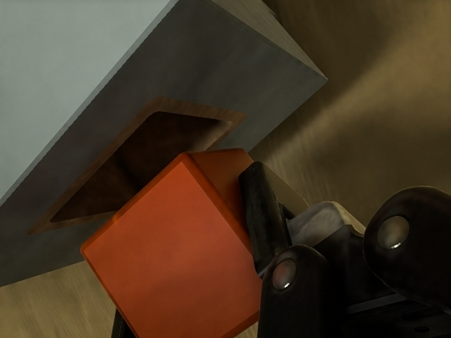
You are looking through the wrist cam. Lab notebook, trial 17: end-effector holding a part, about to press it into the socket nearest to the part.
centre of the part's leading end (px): (166,191)
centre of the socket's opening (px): (150,168)
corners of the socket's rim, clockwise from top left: (154,110), (235,122), (147,204), (46,223)
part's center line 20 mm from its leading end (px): (209,250)
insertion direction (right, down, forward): [-0.58, -0.78, 0.24]
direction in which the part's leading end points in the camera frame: [-0.59, -0.78, 0.18]
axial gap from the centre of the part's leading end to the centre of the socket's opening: 8 mm
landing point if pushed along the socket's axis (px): (150,167)
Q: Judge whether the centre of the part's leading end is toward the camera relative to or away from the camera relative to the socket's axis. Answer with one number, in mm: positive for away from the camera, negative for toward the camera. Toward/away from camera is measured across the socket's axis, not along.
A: 0
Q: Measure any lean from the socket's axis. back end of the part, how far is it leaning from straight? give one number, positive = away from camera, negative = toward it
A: +4°
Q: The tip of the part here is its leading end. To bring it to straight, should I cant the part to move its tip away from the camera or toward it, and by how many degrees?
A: Tip away from the camera, 4°
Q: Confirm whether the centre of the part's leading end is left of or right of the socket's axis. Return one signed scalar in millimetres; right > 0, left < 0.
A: 0
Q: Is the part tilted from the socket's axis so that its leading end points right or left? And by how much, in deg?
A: left, 1°
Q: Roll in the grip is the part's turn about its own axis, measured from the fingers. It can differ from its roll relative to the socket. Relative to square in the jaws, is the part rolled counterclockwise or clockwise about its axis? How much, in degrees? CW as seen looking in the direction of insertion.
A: 0°
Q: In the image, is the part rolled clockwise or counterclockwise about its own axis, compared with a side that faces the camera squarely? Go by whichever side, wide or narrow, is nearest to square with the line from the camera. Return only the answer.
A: counterclockwise
